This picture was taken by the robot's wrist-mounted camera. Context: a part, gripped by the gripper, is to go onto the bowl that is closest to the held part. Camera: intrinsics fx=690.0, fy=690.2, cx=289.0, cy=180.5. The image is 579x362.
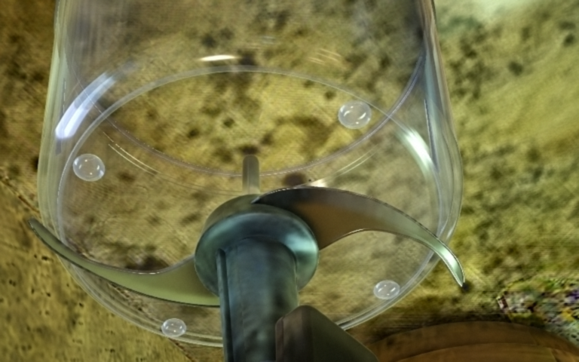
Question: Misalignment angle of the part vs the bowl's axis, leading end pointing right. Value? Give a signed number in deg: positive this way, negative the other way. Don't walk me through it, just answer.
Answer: -1

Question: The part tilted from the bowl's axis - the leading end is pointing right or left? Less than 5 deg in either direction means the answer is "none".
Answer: none

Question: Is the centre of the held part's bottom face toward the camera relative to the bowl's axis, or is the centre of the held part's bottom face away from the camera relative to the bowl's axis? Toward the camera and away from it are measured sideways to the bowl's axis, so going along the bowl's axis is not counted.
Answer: Toward

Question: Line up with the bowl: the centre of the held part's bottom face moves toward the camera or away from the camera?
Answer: Away

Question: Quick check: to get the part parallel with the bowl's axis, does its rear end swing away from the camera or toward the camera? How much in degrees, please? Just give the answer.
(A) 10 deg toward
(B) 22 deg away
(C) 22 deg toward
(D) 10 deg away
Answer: D
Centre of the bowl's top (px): [254, 234]
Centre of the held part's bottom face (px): [255, 236]
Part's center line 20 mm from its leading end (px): [258, 290]
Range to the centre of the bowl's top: 17.8 cm
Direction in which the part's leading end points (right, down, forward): [-0.07, -0.53, 0.85]
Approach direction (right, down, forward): [-0.05, -0.66, 0.75]
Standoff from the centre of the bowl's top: 6.5 mm
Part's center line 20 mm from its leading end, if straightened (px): [257, 301]
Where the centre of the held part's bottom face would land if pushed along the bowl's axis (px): [255, 217]
